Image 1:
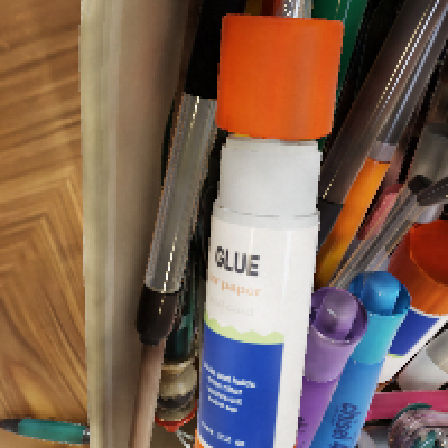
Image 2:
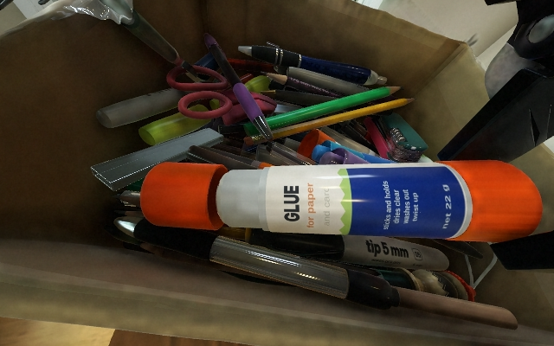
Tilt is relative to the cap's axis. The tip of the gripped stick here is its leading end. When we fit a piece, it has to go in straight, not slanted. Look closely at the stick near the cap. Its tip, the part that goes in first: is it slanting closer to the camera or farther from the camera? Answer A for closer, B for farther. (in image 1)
B
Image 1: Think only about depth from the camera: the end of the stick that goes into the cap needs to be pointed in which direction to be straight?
Toward the camera
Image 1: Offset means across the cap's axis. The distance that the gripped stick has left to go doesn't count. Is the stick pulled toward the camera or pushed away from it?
pushed
